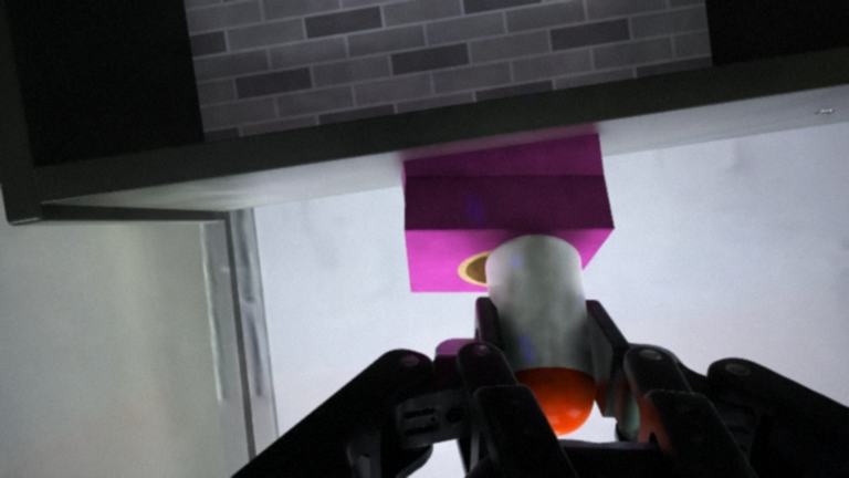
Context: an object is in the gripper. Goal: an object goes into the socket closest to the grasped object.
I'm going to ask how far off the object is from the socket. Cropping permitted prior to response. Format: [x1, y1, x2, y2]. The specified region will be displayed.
[380, 70, 760, 450]
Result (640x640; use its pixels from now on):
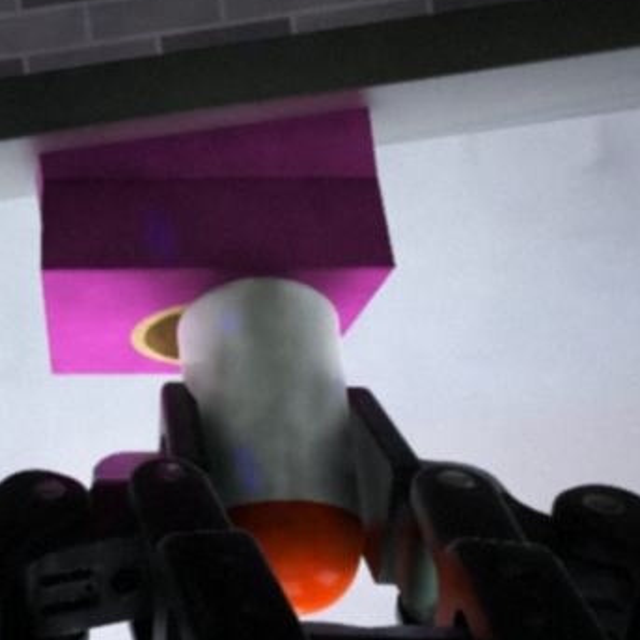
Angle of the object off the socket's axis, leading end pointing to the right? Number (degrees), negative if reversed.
0
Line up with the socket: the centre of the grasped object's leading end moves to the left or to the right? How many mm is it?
left, 8.8 mm
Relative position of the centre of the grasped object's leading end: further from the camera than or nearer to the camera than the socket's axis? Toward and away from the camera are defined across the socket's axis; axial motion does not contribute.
nearer
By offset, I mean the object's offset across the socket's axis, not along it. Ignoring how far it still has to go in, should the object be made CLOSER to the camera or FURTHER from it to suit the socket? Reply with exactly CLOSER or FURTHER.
FURTHER
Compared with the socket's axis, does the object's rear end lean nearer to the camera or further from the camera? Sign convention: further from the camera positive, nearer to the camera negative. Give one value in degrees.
-11
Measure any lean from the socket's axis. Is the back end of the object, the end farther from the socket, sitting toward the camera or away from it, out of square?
Toward the camera
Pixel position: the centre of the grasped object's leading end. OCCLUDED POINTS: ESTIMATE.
[255, 318]
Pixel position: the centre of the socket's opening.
[218, 335]
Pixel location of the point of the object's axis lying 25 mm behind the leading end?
[267, 423]
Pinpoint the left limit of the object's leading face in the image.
[179, 324]
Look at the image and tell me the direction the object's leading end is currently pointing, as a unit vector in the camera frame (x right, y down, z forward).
[0.04, -0.80, 0.60]
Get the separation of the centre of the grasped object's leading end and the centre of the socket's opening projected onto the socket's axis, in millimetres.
6.6 mm
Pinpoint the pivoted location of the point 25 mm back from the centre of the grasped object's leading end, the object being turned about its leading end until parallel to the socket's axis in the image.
[267, 432]
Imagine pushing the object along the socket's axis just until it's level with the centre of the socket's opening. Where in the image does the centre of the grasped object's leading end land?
[252, 290]
